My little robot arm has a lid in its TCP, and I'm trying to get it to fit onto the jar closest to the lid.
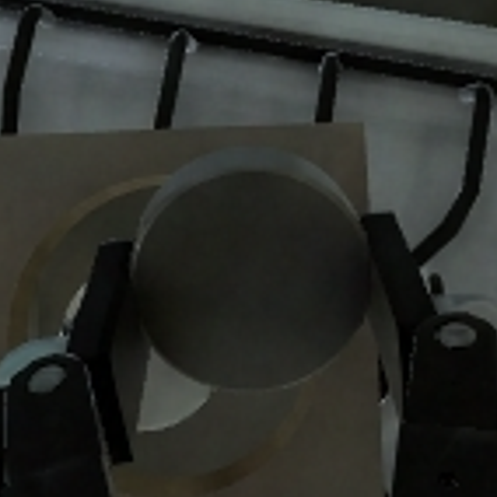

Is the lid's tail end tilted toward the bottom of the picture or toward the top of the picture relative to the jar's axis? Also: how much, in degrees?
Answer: down, 20°
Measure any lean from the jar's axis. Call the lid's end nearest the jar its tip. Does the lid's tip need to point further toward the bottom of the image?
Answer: Yes
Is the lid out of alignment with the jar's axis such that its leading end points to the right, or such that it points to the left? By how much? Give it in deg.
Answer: left, 3°
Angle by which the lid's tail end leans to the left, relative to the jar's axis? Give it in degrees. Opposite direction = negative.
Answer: -3
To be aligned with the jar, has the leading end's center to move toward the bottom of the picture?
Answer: yes
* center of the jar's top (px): x=142, y=344
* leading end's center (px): x=249, y=254
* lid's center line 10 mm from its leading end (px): x=250, y=276
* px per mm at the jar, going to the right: 4.3
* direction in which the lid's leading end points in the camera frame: [-0.03, -0.20, 0.98]
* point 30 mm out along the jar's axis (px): x=118, y=369
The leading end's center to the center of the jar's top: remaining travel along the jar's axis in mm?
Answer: Can't tell exactly when looking along the axis: about 30 to 51 mm. A side view would help.
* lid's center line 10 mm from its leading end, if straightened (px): x=248, y=257
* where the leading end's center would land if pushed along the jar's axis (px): x=252, y=247
